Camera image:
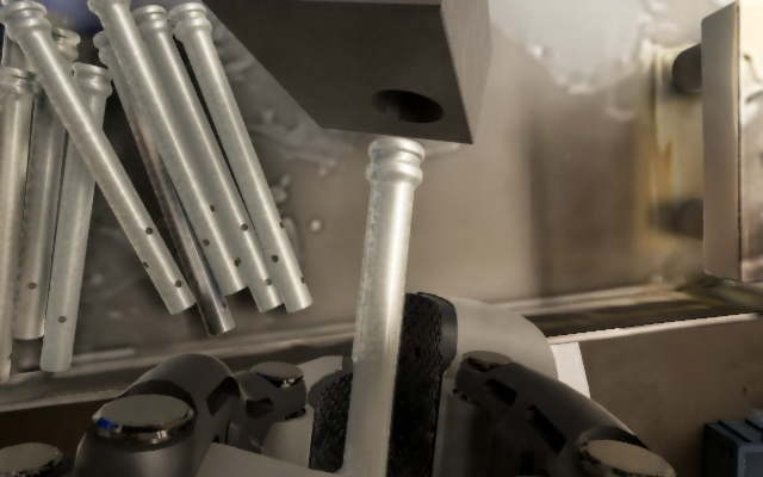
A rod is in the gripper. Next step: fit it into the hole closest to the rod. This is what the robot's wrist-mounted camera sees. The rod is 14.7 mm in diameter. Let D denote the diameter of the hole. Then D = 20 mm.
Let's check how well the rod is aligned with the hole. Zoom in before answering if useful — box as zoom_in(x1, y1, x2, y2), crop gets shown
zoom_in(230, 0, 620, 390)
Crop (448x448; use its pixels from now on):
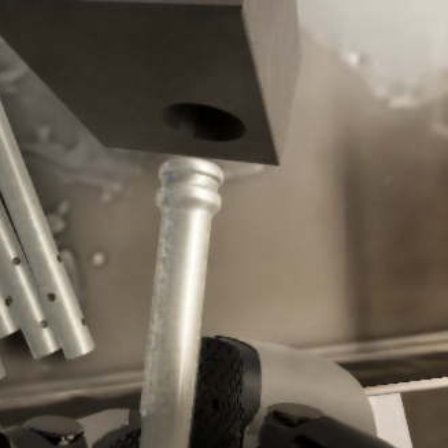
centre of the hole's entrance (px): [203, 123]
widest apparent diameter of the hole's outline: 86 px
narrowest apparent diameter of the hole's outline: 34 px
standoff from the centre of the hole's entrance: 11 mm
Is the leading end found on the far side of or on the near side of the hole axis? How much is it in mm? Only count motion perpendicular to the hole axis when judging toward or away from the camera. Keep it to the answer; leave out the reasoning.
1 mm to the near side
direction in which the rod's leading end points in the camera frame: [0.11, -0.98, 0.15]
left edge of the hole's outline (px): [161, 114]
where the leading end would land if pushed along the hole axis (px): [201, 122]
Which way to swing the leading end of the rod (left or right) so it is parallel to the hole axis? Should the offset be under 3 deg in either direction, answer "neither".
right
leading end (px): [192, 167]
